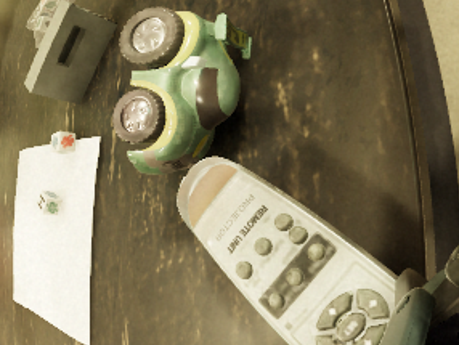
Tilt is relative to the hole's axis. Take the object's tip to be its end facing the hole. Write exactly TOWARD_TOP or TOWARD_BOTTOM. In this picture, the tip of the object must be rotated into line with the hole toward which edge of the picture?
TOWARD_BOTTOM
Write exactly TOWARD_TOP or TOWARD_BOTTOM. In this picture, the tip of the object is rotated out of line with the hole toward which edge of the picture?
TOWARD_TOP
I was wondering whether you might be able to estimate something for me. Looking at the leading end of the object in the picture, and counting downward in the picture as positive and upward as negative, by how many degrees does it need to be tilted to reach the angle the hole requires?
+7°
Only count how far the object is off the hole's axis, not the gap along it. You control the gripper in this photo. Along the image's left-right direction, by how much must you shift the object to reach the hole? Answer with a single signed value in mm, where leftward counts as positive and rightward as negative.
-12.0 mm
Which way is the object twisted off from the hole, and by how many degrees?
Clockwise, 7°
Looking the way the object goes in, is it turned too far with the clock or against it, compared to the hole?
With it
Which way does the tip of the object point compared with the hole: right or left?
Left
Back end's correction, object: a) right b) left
b
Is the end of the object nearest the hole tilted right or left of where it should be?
left
